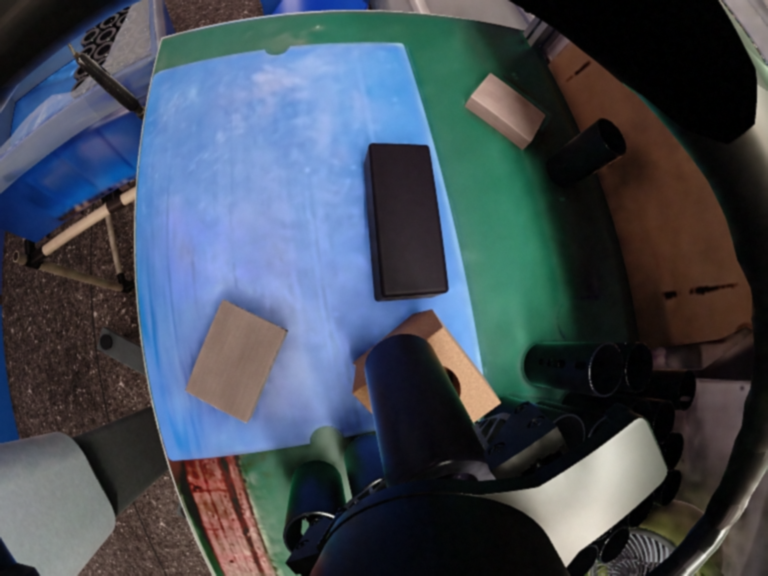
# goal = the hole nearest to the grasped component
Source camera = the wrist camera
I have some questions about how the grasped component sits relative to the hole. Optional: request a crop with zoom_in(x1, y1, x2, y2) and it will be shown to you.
zoom_in(230, 200, 550, 520)
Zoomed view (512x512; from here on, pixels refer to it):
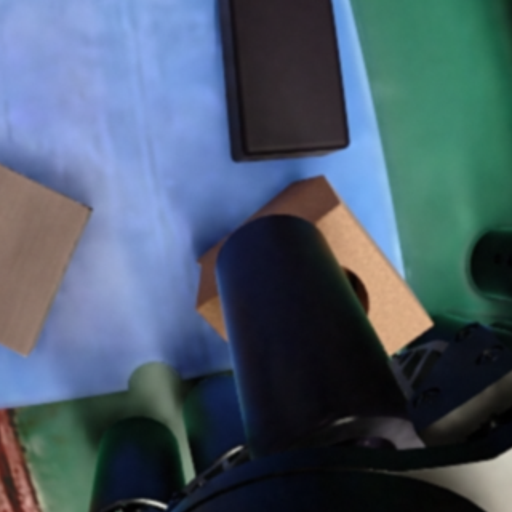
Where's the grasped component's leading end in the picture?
[273, 264]
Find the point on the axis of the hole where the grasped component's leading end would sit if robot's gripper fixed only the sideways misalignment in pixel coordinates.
[316, 316]
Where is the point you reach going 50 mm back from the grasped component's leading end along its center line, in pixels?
[298, 337]
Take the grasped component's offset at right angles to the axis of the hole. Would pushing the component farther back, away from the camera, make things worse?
No
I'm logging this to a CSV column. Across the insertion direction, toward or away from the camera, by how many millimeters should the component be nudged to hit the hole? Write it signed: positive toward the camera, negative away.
-31.8
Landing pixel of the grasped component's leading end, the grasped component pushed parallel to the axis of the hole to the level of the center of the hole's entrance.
[272, 259]
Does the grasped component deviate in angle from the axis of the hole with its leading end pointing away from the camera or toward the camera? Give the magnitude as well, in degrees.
Toward, 11.1°
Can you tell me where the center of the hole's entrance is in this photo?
[315, 311]
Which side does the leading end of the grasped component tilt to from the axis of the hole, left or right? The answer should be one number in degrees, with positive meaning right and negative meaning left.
-5.1
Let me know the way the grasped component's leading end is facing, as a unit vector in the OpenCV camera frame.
[-0.15, -0.35, 0.92]
